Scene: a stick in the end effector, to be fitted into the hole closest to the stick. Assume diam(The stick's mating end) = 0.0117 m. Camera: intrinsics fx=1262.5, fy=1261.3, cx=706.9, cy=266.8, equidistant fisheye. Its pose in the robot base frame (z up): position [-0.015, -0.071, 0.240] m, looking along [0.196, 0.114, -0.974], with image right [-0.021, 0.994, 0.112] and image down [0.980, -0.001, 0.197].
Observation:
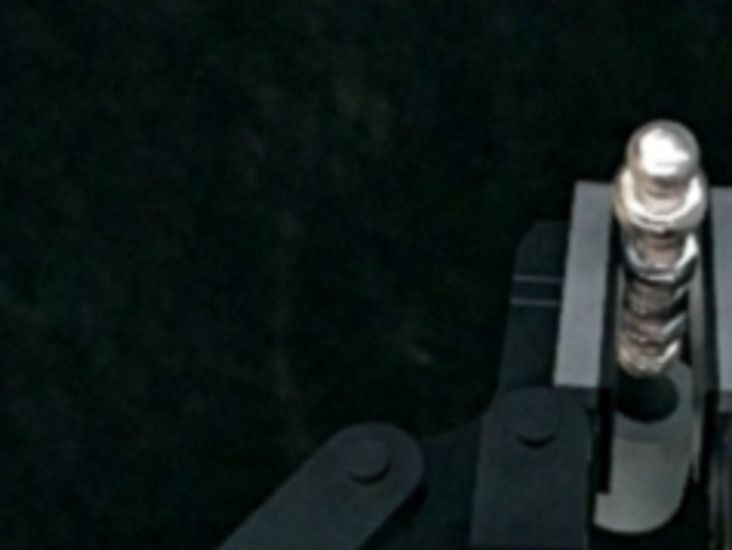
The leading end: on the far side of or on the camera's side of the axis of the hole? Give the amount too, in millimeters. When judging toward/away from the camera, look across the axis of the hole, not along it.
far side, 5.3 mm
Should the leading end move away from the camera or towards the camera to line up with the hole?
towards
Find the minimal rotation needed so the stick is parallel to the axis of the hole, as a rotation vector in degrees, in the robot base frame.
[-6, -24, -5]
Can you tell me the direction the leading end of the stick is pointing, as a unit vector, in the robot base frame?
[0.53, 0.04, -0.85]
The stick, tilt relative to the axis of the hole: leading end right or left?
right
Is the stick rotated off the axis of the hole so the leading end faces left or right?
right
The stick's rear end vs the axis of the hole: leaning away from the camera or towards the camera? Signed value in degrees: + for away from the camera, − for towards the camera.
-25.0
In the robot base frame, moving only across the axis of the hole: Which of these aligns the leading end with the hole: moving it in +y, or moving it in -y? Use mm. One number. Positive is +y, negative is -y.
-0.2
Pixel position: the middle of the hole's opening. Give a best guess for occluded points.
(644, 394)
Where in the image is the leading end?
(648, 348)
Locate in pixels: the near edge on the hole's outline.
(638, 422)
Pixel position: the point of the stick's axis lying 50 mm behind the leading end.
(656, 242)
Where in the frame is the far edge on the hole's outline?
(649, 368)
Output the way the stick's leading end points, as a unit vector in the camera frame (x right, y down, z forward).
[-0.07, 0.35, 0.94]
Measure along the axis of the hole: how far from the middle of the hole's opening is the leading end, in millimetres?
6.2 mm
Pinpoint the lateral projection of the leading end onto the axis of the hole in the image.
(648, 372)
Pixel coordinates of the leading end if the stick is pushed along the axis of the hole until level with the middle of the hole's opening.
(643, 370)
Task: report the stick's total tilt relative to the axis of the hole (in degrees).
25.1°
